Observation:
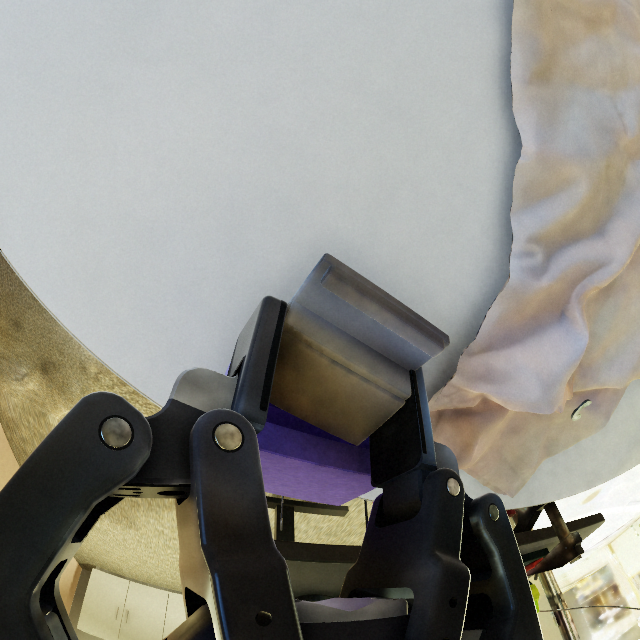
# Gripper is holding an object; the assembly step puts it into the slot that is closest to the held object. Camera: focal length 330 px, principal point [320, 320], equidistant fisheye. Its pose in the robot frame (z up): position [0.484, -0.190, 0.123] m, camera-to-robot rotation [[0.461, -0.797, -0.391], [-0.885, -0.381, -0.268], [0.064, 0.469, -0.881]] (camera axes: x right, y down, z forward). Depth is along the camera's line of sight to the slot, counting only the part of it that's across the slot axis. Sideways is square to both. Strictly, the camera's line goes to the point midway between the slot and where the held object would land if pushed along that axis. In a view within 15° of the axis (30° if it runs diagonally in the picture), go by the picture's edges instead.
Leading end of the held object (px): [307, 395]
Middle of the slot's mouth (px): [316, 410]
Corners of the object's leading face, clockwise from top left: [259, 342], [363, 400], [356, 447], [238, 387]
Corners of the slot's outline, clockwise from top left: [261, 367], [367, 402], [370, 449], [251, 417]
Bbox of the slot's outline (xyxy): [251, 367, 370, 449]
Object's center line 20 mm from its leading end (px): [341, 365]
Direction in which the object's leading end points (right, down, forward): [-0.51, 0.59, 0.63]
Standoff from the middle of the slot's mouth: 6.7 mm
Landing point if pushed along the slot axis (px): [298, 405]
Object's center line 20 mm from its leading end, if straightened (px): [338, 360]
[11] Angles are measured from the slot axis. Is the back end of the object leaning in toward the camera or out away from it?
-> toward
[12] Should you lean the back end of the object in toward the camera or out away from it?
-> away
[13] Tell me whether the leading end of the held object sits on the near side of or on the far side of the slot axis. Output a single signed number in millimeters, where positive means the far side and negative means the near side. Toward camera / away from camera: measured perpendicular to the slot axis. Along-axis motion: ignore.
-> -3.8
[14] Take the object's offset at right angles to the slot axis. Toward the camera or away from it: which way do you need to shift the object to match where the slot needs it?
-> Away
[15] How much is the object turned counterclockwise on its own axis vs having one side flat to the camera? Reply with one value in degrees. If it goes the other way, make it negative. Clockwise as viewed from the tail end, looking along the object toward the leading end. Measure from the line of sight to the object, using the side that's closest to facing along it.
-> 26.0
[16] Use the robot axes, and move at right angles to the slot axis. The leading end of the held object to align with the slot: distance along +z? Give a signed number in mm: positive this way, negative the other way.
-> -0.5
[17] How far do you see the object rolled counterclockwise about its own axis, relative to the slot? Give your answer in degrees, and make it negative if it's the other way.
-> -9.3
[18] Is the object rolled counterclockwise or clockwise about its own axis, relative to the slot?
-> Clockwise
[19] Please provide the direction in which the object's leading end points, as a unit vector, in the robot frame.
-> [-0.95, 0.06, -0.31]
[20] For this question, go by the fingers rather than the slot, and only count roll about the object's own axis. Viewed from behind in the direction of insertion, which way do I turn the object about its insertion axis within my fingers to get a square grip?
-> Anticlockwise
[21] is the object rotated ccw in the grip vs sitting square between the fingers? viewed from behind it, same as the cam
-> no
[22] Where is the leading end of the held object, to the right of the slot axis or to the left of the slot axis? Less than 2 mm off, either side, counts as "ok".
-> Left
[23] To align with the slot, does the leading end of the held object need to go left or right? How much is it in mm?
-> 5.4 mm right
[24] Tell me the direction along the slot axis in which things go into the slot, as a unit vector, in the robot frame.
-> [-0.97, 0.00, -0.25]
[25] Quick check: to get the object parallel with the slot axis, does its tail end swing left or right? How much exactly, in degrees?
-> 4.8° left
